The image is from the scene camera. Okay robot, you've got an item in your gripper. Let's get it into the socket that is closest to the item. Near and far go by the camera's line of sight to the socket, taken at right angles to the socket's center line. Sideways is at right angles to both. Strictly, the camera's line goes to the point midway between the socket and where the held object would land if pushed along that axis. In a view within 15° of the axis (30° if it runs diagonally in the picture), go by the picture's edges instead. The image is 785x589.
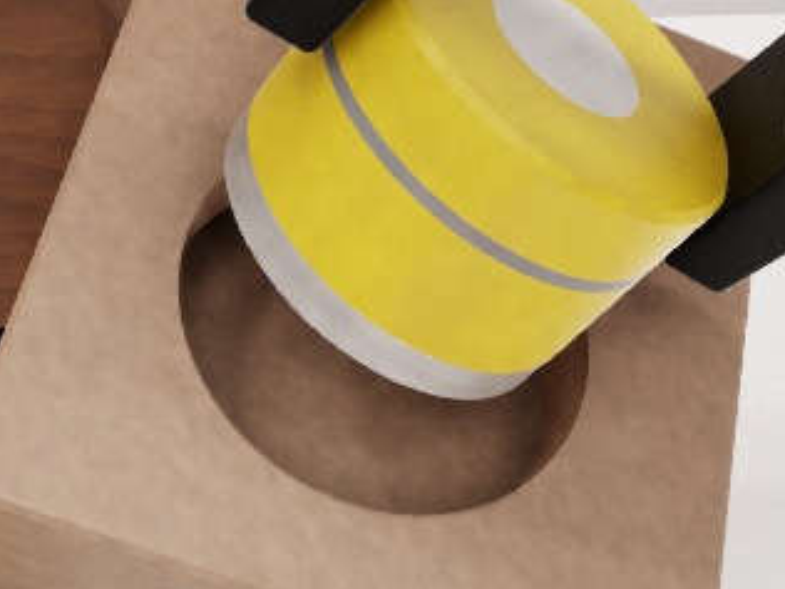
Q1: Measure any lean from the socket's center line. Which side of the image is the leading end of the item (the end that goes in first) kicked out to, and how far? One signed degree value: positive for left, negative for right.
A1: 7°

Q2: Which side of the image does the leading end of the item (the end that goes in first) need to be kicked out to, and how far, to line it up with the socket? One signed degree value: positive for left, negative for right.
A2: -7°

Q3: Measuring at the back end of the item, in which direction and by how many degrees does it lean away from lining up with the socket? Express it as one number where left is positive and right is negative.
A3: -7°

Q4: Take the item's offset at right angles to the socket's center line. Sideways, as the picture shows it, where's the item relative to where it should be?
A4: Too far left

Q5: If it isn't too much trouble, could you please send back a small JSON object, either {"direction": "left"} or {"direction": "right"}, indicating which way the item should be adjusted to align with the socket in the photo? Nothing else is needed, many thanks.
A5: {"direction": "right"}

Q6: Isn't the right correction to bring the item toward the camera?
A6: Yes

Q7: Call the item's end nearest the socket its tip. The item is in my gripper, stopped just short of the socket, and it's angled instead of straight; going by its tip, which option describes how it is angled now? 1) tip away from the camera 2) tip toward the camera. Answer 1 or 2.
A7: 2

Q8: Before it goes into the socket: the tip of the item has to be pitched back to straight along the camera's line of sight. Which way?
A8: Away from the lens
